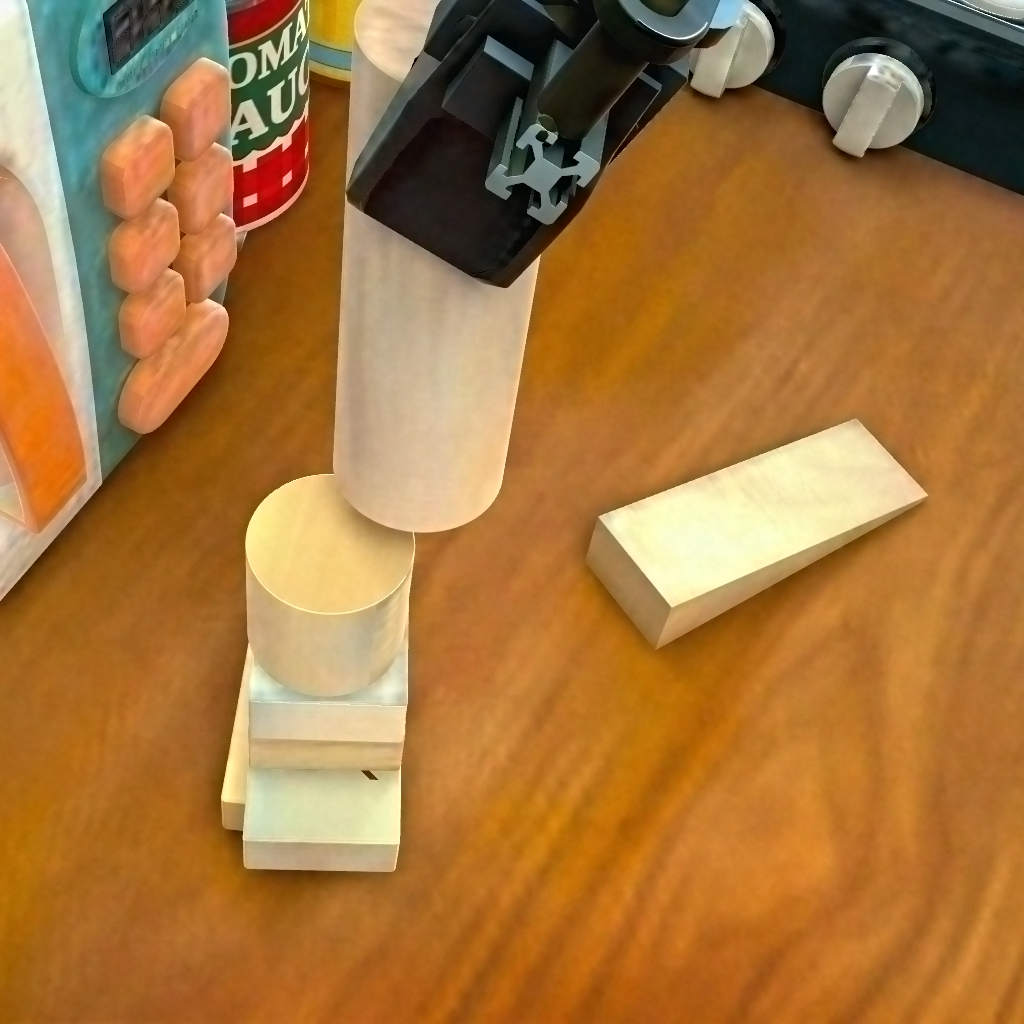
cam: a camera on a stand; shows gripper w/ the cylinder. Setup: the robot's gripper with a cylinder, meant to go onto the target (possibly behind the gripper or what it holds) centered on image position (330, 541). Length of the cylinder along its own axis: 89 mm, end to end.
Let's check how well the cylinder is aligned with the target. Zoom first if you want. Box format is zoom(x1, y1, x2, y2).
zoom(90, 110, 590, 610)
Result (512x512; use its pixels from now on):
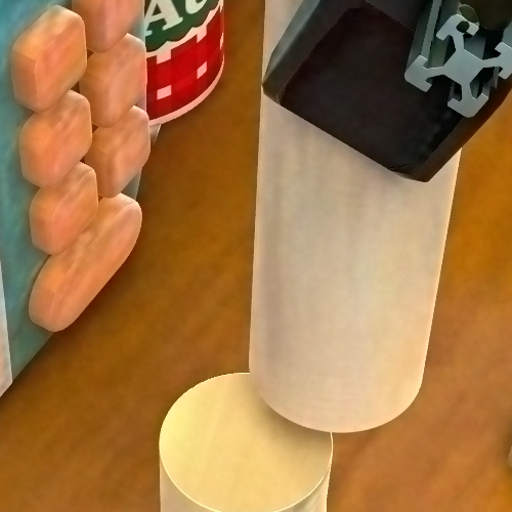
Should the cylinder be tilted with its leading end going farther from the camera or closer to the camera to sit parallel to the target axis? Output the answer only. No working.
Farther
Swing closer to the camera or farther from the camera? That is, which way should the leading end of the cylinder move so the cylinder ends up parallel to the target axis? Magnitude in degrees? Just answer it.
4.9° farther
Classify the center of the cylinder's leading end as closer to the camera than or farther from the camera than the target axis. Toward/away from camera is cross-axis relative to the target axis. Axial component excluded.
Farther
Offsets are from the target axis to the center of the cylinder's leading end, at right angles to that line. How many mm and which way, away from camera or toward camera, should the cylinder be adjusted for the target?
11.6 mm toward the camera.
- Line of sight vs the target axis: 33.9°
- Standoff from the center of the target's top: 8.1 mm
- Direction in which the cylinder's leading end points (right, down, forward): [-0.12, 0.64, 0.76]
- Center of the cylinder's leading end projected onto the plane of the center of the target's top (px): (332, 394)
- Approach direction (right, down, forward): [-0.12, 0.57, 0.81]
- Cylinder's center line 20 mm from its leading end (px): (344, 285)
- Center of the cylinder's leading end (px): (336, 366)
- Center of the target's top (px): (246, 441)
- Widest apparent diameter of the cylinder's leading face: 174 px
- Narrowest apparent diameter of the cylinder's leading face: 130 px
